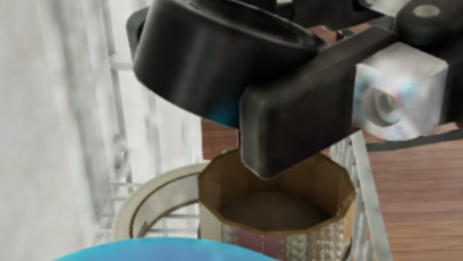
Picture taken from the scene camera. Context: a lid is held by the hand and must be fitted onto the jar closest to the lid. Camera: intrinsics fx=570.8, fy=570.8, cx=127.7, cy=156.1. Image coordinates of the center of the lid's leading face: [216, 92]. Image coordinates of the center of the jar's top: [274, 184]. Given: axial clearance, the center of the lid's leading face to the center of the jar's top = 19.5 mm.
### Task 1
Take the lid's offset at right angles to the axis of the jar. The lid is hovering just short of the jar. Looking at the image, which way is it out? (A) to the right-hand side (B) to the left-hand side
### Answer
B

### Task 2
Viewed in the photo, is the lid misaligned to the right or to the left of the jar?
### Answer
Left
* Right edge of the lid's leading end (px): [300, 122]
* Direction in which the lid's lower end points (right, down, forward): [-0.29, 0.86, 0.43]
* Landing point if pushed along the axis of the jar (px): [218, 157]
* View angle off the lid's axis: 74 degrees

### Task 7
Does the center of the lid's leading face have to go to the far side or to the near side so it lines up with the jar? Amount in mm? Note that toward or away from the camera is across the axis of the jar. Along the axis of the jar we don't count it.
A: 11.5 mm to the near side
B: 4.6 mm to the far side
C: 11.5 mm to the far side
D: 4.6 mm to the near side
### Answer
A
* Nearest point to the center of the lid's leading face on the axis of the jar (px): [276, 115]

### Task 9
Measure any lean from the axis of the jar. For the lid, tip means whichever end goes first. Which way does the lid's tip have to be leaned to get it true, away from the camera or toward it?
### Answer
Away

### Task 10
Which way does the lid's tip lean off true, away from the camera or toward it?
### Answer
Toward
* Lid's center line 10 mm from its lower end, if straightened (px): [214, 55]

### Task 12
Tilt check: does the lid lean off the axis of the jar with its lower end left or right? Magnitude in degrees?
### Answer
22 degrees left

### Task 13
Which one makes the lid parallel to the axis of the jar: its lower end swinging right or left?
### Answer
Right
